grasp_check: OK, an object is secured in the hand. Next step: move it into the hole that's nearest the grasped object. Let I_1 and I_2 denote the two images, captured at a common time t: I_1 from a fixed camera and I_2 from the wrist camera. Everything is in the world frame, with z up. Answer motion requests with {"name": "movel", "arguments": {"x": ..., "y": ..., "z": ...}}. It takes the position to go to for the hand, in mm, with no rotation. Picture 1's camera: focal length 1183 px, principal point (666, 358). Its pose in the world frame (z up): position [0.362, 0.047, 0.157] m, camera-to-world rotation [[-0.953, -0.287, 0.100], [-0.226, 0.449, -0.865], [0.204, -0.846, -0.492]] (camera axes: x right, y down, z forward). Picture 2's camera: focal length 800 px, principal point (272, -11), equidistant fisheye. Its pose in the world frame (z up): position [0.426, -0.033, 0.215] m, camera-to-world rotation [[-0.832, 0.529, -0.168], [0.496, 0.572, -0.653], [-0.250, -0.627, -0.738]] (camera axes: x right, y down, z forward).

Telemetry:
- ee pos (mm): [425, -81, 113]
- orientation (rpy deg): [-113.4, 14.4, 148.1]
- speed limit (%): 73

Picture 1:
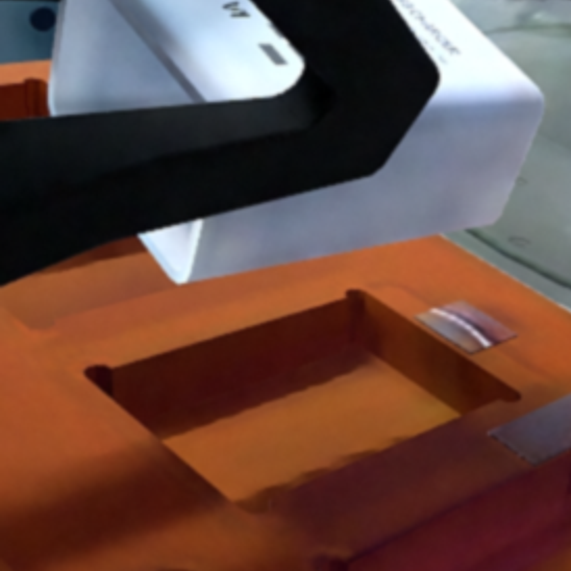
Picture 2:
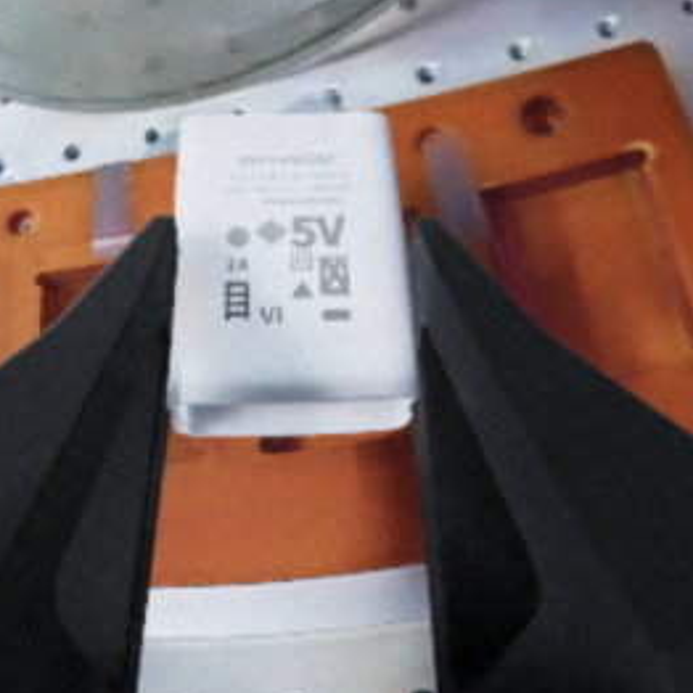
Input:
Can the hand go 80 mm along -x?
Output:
{"name": "movel", "arguments": {"x": 345, "y": -81, "z": 113}}
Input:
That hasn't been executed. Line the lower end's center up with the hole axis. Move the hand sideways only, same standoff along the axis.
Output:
{"name": "movel", "arguments": {"x": 420, "y": -82, "z": 113}}
